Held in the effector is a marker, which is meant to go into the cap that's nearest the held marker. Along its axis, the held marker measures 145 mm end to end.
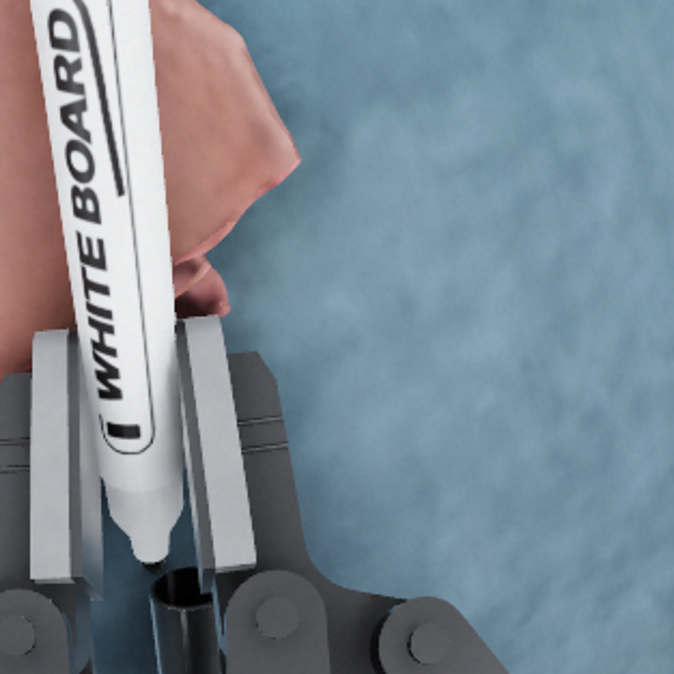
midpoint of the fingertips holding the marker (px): [134, 392]

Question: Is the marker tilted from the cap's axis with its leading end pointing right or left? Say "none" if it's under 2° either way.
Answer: none

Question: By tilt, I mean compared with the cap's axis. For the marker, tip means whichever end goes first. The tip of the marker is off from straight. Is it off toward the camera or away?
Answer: away

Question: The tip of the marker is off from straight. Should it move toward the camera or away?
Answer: toward
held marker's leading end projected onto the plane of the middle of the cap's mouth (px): [155, 585]

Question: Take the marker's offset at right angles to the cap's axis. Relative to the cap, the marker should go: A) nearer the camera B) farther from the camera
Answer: A
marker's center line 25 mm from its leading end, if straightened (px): [138, 451]
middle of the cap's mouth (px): [188, 586]
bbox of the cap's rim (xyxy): [153, 567, 222, 606]
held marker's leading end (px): [153, 572]
